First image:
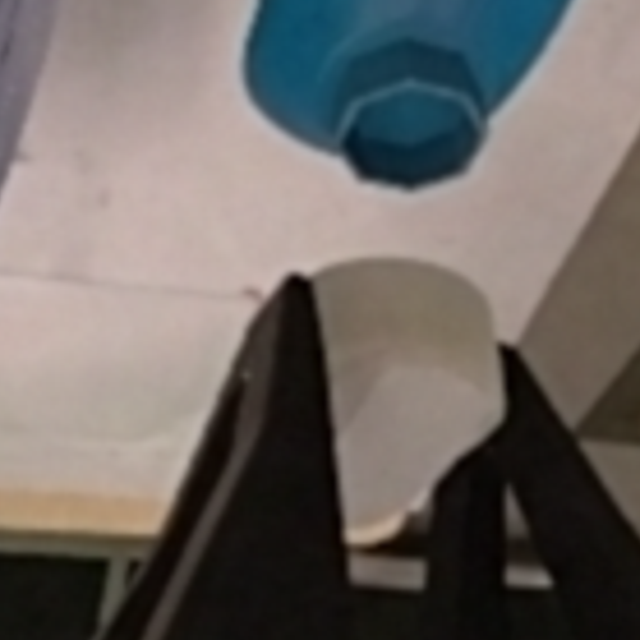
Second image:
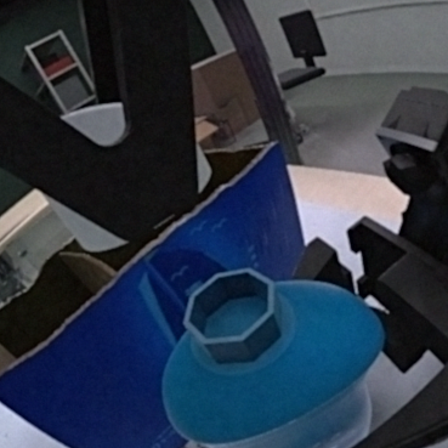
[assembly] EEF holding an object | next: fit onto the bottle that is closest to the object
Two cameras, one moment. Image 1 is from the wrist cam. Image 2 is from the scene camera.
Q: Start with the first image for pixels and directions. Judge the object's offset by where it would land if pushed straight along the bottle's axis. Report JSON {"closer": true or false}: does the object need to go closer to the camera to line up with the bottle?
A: {"closer": true}
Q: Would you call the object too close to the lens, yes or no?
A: No
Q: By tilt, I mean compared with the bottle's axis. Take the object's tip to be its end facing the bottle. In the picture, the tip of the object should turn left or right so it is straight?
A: left
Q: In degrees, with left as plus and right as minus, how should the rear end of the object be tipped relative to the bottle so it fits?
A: -3°
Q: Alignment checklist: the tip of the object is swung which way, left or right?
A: right
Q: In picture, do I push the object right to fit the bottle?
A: Yes
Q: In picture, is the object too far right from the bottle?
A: No
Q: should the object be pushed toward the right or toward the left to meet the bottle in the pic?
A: toward the right
